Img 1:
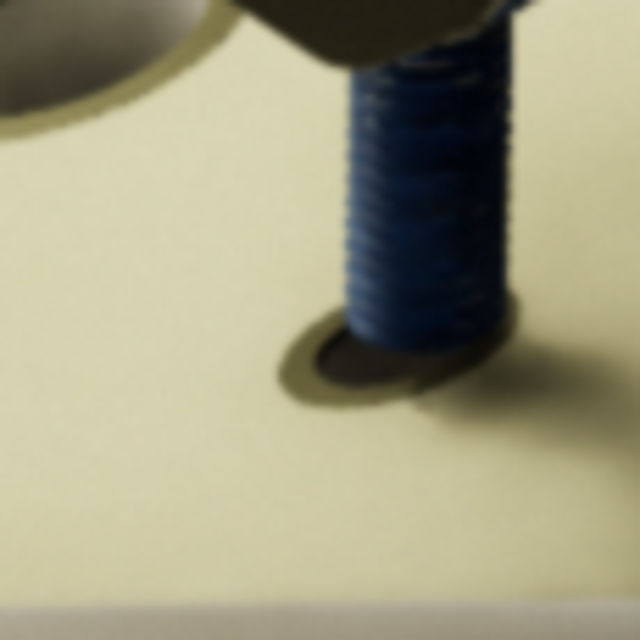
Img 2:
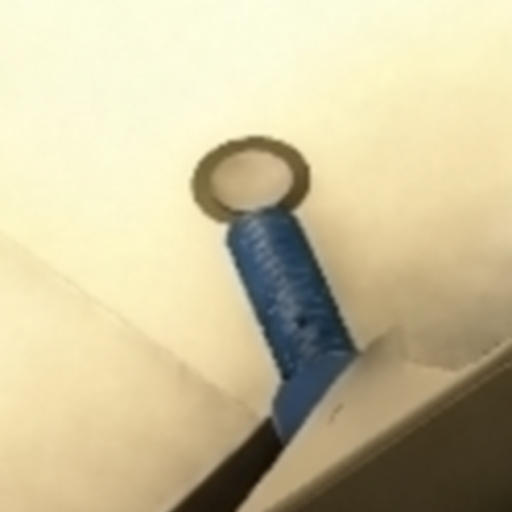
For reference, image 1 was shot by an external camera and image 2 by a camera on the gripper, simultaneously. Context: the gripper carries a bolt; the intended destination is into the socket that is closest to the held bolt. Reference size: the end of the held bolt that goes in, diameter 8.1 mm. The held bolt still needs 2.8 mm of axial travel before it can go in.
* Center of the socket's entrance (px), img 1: (398, 340)
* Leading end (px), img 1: (426, 313)
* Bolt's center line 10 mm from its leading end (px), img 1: (429, 142)
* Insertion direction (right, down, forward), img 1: [0.27, 0.86, 0.44]
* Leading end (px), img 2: (261, 229)
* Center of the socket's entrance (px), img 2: (251, 183)
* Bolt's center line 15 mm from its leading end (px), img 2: (310, 344)
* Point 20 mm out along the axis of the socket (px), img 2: (270, 318)
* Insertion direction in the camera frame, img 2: [-0.09, -0.62, 0.77]
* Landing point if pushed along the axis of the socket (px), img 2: (258, 211)
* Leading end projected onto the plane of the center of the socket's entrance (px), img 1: (442, 361)
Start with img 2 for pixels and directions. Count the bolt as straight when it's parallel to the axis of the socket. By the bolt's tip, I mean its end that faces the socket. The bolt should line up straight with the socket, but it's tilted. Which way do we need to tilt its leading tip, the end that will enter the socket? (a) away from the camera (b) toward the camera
a
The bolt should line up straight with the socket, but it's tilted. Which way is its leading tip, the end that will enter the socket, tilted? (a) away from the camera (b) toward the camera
b
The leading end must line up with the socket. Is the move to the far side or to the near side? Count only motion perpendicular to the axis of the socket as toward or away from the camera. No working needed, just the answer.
Near side
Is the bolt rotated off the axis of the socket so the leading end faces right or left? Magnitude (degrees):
13 degrees left
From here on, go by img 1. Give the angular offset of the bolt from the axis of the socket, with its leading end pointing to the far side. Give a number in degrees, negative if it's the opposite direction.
8
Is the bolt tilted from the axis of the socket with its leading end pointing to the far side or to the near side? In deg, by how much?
8 degrees to the far side
